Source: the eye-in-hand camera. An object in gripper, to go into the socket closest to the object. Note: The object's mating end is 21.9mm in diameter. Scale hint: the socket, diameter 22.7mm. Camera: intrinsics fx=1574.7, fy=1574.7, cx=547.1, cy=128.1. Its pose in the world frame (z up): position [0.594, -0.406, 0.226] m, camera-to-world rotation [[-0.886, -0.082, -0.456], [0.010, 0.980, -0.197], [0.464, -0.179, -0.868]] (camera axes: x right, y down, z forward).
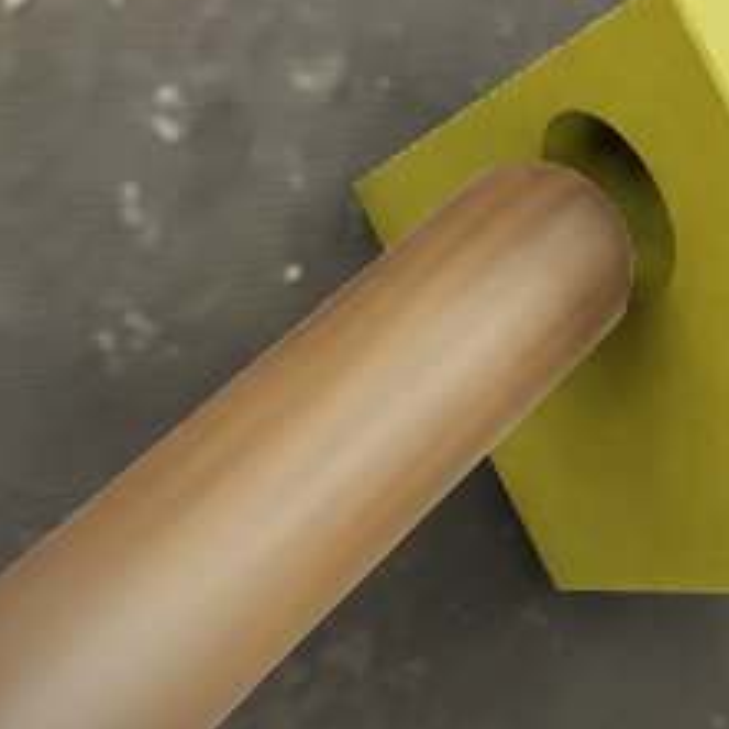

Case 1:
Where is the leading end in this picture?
x=570, y=227
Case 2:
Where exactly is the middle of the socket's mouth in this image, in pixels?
x=605, y=205
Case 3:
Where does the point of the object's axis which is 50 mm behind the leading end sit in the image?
x=250, y=519
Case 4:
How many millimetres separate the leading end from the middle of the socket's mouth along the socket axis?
3.3 mm
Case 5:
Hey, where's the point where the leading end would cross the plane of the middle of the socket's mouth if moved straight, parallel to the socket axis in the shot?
x=593, y=214
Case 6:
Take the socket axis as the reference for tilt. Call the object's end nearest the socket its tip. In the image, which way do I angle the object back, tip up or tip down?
Tip down
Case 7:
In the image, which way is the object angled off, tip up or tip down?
Tip up
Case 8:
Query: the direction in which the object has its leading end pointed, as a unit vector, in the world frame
[-0.78, -0.59, -0.21]
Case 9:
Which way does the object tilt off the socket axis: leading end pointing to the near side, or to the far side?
far side
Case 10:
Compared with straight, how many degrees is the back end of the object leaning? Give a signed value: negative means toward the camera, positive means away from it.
-11.3°
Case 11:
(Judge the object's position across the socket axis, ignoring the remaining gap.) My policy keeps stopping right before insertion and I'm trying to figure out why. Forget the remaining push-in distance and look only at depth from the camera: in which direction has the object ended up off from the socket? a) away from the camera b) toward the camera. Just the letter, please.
a
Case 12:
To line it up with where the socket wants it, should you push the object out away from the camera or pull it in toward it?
Pull in
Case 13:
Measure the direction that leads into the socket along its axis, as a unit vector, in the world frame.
[-0.89, -0.46, 0.00]
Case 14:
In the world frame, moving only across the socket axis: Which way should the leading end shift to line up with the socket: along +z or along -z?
+z
